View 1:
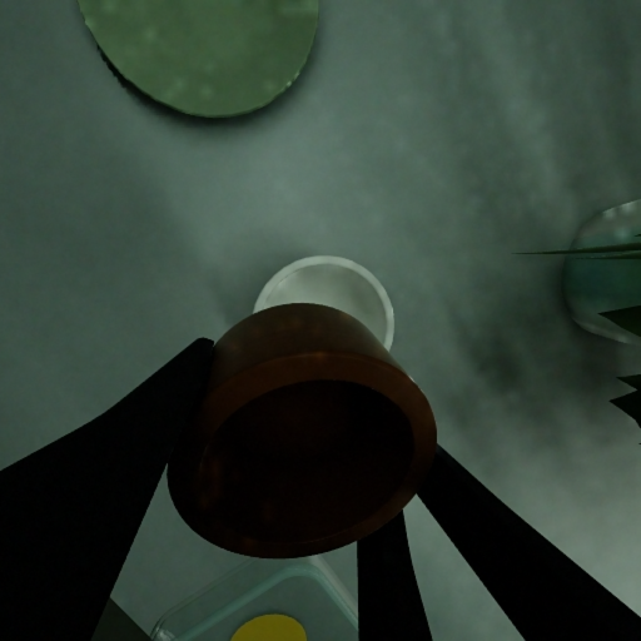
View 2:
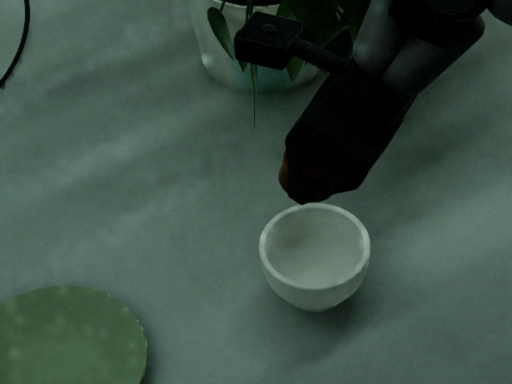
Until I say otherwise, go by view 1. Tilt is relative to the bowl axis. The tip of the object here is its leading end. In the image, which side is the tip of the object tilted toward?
Left
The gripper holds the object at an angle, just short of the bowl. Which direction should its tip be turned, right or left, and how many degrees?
Right, 3 degrees
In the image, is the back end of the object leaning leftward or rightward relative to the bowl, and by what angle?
Rightward, 3°
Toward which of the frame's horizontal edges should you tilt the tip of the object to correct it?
Toward the bottom edge
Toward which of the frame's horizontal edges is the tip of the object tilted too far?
Toward the top edge
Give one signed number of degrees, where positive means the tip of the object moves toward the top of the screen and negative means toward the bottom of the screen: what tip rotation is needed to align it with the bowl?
-13
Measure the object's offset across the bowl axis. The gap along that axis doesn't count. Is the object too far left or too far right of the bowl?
left
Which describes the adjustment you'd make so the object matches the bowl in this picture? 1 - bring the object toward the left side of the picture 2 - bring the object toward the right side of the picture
2
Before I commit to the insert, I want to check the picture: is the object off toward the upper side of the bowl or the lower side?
It's off toward the upper side in the picture.
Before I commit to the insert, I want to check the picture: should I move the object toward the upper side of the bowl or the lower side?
Move it toward the lower side in the picture.
